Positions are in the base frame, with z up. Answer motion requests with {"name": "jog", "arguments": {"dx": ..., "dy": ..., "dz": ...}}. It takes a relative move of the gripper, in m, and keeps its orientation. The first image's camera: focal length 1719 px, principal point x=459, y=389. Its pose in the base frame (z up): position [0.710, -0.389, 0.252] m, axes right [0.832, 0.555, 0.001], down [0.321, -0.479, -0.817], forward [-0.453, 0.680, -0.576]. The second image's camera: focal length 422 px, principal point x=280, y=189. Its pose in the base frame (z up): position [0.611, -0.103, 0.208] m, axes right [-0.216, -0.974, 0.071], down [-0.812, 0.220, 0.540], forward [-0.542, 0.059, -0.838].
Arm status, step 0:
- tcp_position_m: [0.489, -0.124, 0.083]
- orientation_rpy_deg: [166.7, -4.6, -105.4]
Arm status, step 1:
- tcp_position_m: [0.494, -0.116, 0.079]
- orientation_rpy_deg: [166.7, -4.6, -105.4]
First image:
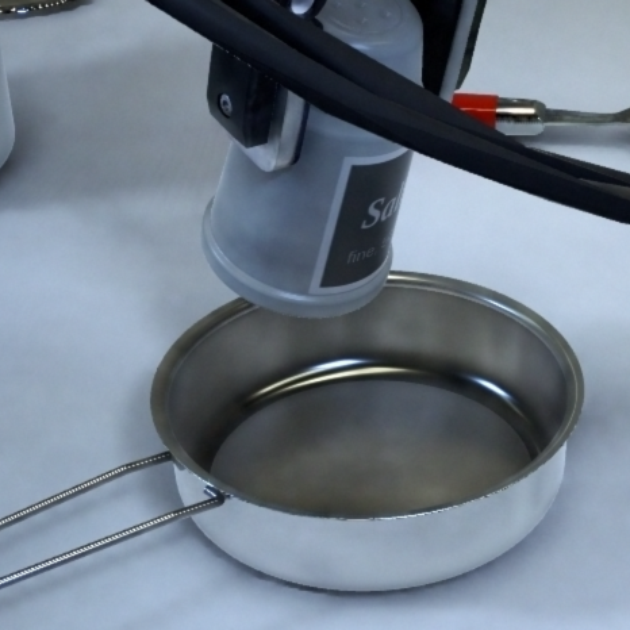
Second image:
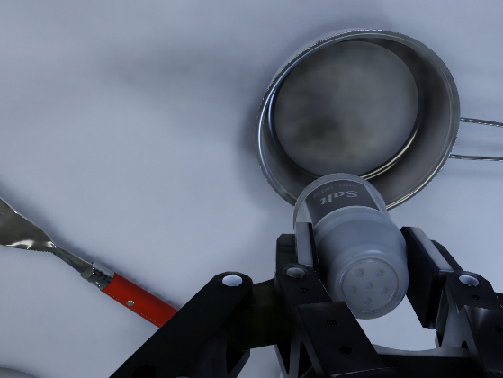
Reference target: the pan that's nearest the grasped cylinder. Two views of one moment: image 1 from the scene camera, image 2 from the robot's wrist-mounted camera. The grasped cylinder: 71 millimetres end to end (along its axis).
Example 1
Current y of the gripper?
-0.116
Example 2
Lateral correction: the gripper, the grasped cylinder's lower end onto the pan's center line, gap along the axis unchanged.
{"name": "jog", "arguments": {"dx": 0.033, "dy": -0.017, "dz": 0.000}}
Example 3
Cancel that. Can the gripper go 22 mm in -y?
{"name": "jog", "arguments": {"dx": 0.000, "dy": -0.022, "dz": 0.000}}
